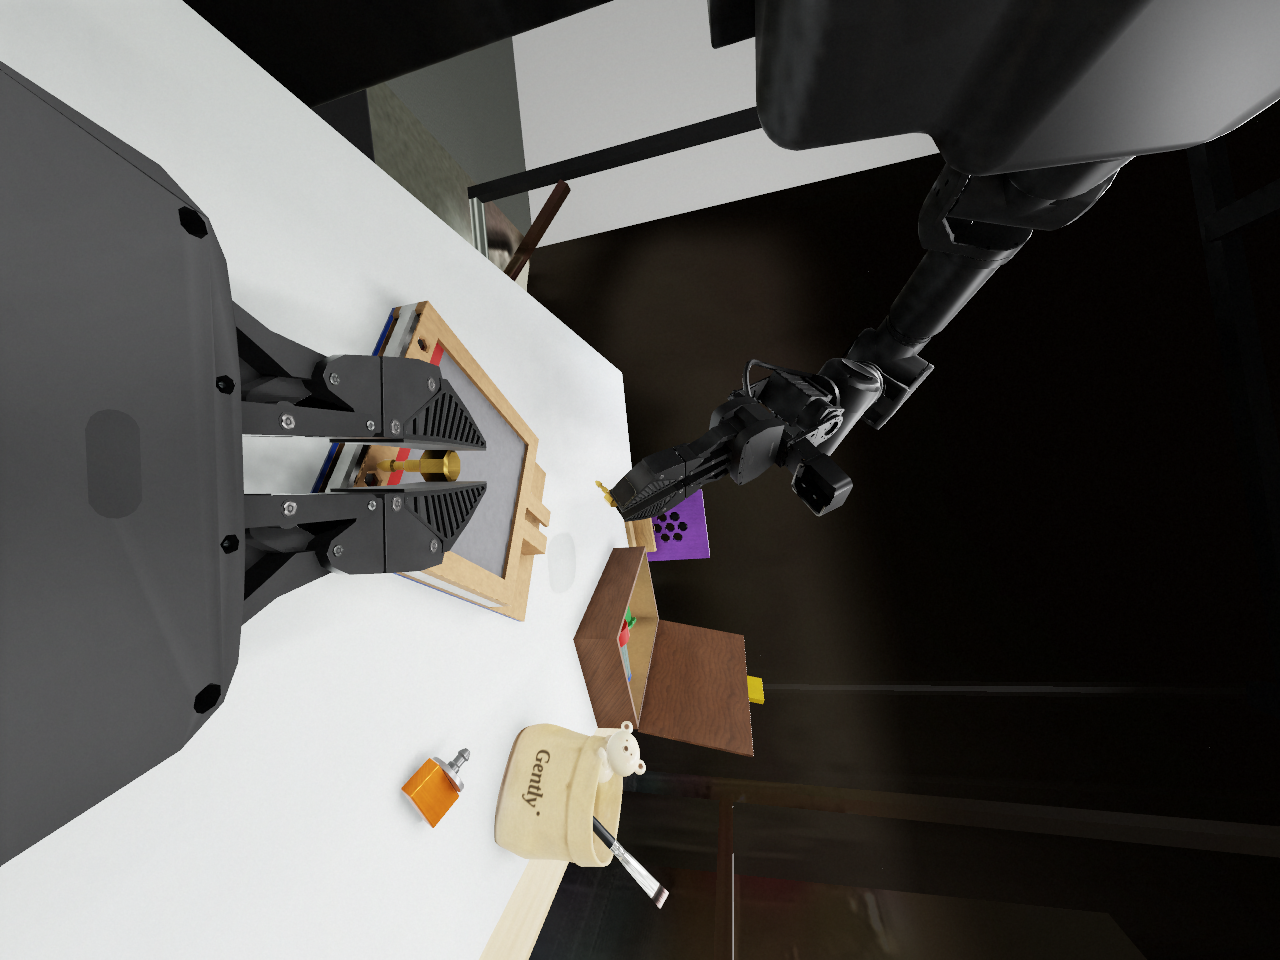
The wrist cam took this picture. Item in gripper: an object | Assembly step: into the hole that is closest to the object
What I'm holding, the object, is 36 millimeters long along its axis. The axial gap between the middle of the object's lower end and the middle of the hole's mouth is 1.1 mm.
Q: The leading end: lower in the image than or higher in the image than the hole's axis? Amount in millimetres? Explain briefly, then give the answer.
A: Leading end at [377, 465], hole at [373, 480]
Gap along the axis ≈ 1.1 mm
Pushed straight in, it lands at [375, 465]
Its miss has a component of 14.1 px toward the top of the picture
Scale that way ≈ 2.15 px/mm
Offset = 14.1 / 2.15 = 6.6 mm
So: Higher, 6.6 mm

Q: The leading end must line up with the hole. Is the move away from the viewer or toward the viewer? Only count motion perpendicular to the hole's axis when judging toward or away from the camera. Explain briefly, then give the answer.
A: Leading end at [377, 465], hole at [373, 480]
Gap along the axis ≈ 1.1 mm
Pushed straight in, it lands at [375, 465]
Its miss has a component of 4.8 px away from the viewer
Scale that way ≈ 1.76 px/mm
Offset = 4.8 / 1.76 = 2.7 mm
So: Toward

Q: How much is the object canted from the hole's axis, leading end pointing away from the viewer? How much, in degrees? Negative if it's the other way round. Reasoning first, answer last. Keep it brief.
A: Leading end at [377, 465]
30 mm back along its center line: [440, 465]
If it were straight, that would be at [432, 458]
The difference has a component of 7.7 px away from the viewer
At about 1.47 px/mm, that's 7.7 / 1.47 = 5.2 mm
Its back end leans asin(5.2 / 30) = 10° that way, so its leading end points toward the viewer
So: -10

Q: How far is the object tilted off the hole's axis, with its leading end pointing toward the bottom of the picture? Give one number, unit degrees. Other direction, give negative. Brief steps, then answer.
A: Leading end at [377, 465]
30 mm back along its center line: [440, 465]
If it were straight, that would be at [432, 458]
The difference has a component of 7.8 px toward the bottom of the picture
At about 2.18 px/mm, that's 7.8 / 2.18 = 3.6 mm
Its back end leans asin(3.6 / 30) = 7° that way, so its leading end points toward the top of the picture
So: -7

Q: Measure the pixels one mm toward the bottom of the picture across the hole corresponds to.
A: 2.2

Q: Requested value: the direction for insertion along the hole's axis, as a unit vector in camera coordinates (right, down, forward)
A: [-0.97, 0.10, 0.22]

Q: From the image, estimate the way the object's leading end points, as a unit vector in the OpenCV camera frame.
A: [-1.00, 0.00, 0.03]
